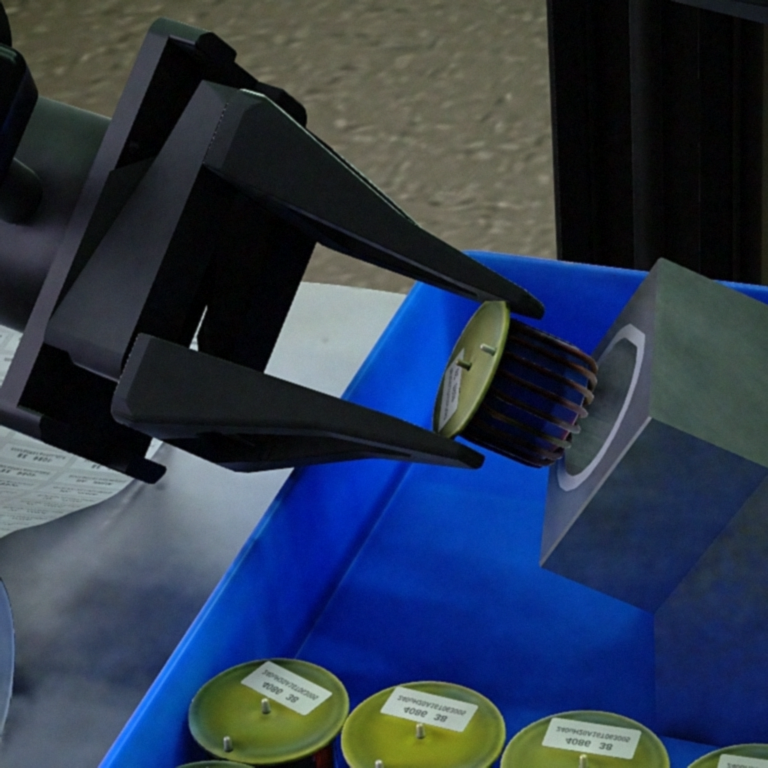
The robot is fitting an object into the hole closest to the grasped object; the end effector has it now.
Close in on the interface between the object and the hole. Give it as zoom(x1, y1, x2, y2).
zoom(420, 270, 680, 530)
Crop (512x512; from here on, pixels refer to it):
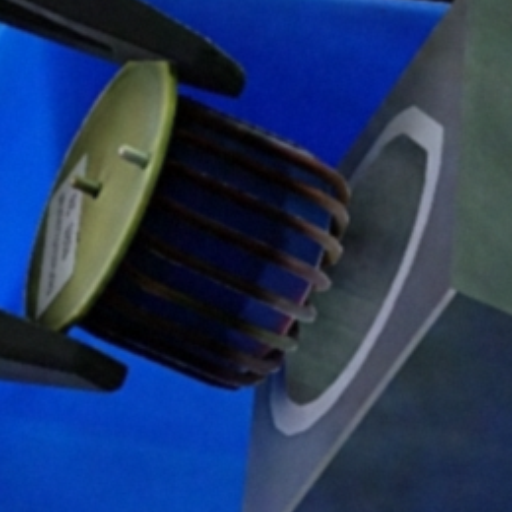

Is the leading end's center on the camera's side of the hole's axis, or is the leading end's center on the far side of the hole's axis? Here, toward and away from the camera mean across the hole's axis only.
Far side

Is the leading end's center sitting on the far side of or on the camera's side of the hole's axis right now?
Far side

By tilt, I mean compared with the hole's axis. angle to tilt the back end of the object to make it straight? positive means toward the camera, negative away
-3°

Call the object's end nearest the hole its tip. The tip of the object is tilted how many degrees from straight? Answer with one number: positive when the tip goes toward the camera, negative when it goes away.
-3°

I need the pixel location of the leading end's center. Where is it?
(297, 278)

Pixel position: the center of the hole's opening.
(354, 264)

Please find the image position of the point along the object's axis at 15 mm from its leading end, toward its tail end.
(183, 229)

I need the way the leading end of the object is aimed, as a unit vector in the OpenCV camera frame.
[0.89, 0.38, 0.25]

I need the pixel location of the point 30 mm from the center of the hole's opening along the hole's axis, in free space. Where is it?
(118, 162)

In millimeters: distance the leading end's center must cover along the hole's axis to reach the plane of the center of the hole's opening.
2 mm

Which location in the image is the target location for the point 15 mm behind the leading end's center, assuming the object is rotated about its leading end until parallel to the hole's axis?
(181, 228)

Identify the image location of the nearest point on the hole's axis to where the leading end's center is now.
(338, 257)

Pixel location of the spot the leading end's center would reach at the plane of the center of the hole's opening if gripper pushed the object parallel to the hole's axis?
(313, 285)
